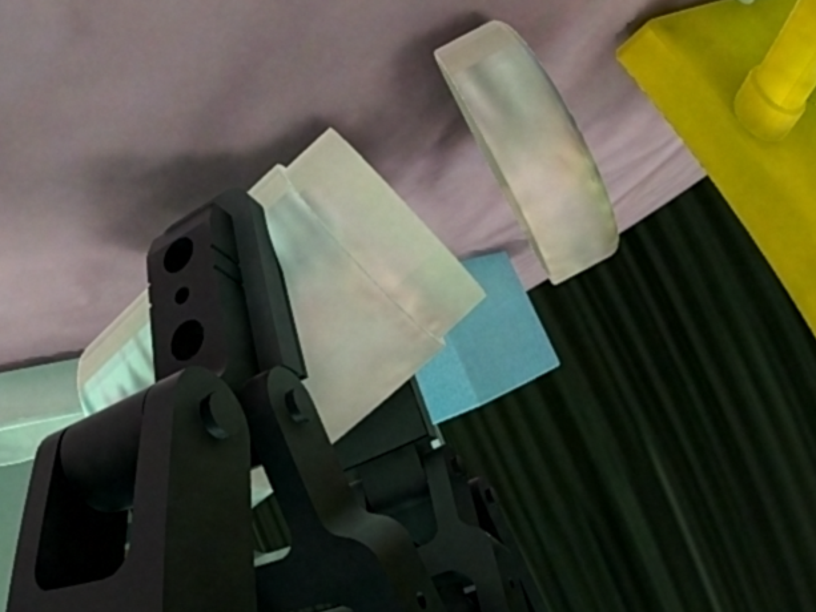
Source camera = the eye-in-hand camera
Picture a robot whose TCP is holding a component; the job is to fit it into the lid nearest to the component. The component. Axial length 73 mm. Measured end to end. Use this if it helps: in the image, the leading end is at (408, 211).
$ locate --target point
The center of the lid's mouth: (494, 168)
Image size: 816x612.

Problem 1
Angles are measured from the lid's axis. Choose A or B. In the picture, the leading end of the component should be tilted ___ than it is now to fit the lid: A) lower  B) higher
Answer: A
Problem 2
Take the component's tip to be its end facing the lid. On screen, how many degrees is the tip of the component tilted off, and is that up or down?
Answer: 16°, up
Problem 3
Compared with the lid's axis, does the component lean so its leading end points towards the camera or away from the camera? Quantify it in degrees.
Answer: away, 9 degrees
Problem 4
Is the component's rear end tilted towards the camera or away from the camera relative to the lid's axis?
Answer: towards
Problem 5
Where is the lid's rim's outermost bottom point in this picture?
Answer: (548, 277)
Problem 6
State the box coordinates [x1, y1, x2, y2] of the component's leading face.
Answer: [330, 127, 486, 295]
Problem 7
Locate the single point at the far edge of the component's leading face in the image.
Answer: (408, 216)
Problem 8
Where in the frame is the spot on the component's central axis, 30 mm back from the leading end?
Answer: (300, 310)
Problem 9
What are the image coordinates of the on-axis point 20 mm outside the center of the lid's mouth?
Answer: (402, 215)
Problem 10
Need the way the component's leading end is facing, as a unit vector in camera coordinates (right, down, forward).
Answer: [0.73, -0.68, 0.03]
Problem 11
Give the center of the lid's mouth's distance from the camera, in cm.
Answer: 12.0 cm
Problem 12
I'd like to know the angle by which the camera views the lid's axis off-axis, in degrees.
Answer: 88 degrees
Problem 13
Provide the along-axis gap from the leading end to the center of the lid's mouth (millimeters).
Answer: 19.4 mm
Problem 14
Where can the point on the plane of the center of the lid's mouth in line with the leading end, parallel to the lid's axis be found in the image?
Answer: (493, 168)
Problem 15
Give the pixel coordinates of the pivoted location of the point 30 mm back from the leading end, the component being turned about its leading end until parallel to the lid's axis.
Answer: (282, 274)
